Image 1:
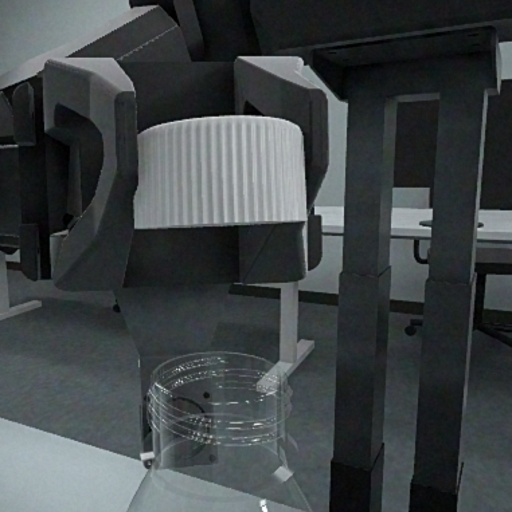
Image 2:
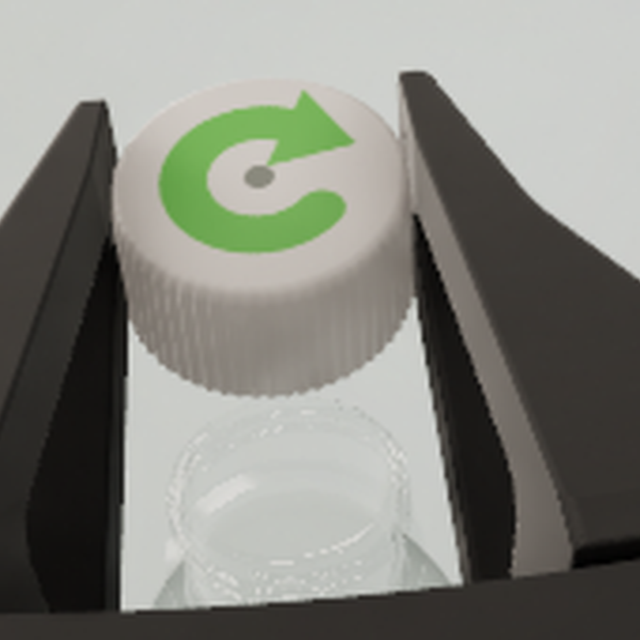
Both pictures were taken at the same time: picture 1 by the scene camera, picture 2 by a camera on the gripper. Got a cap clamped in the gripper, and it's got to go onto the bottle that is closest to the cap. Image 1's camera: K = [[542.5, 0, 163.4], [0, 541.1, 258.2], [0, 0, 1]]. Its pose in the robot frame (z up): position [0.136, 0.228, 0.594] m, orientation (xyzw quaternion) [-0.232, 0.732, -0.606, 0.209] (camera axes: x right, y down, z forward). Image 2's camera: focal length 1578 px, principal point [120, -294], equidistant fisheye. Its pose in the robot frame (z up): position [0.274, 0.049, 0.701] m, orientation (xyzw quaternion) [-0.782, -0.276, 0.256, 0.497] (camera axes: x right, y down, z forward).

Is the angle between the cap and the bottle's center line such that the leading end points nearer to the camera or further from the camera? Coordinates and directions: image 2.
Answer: further
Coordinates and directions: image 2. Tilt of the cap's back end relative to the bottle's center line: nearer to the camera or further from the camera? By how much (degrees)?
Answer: 8° nearer
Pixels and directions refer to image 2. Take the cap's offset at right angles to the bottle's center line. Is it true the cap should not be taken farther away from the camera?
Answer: Yes
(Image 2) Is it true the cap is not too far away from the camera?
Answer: No
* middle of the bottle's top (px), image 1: [218, 373]
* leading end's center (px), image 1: [219, 224]
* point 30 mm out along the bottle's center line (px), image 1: [217, 225]
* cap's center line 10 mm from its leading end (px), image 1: [217, 170]
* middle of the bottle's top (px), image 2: [287, 475]
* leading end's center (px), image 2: [269, 280]
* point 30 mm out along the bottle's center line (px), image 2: [269, 300]
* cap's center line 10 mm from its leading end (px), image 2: [264, 221]
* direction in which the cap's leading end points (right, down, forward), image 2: [0.12, 0.86, 0.50]
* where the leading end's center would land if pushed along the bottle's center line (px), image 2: [287, 458]
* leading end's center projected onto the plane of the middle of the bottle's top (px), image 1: [220, 379]
